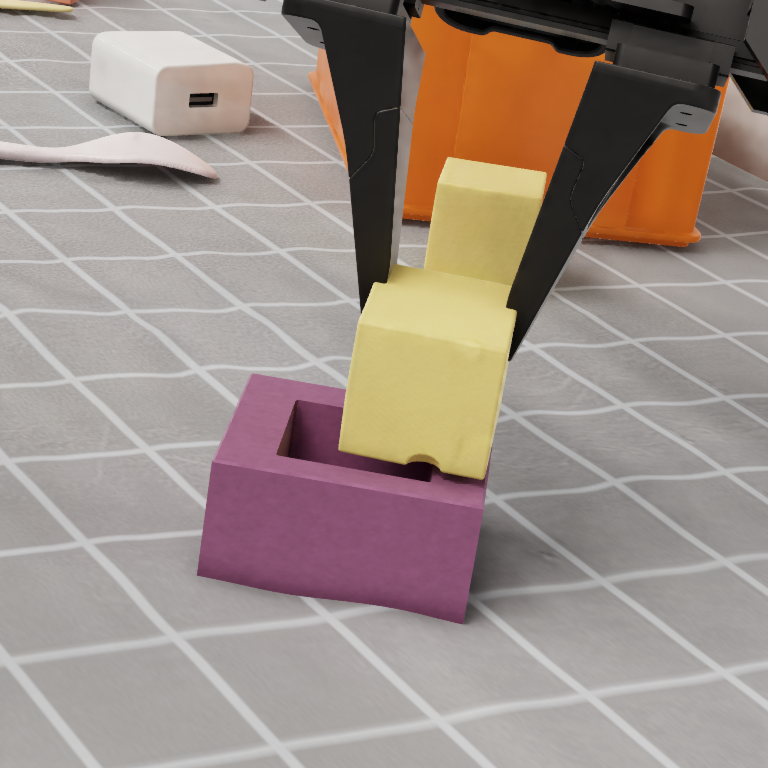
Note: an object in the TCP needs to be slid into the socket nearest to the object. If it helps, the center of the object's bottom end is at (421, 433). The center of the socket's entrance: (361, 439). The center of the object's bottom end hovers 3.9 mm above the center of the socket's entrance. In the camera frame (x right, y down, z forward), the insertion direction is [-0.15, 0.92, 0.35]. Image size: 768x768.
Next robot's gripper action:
Tilt the object's rear end 6° to the far side, pivoting on its lower end. Roll it 3° counterclockwise, as seen from its rear end. Move the object 13.9 mm left. Then slide it straight in.
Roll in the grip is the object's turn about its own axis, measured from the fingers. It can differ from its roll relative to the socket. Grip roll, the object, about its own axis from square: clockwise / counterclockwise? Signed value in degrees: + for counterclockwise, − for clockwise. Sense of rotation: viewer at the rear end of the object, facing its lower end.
1
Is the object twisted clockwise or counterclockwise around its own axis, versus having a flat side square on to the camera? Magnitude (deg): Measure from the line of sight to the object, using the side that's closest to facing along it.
4° clockwise
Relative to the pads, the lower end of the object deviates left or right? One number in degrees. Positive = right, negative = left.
2
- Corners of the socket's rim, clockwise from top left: (296, 399), (441, 424), (430, 482), (275, 455)
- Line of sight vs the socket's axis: 68°
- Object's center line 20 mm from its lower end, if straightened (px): (434, 355)
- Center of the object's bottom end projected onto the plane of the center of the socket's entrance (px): (418, 448)
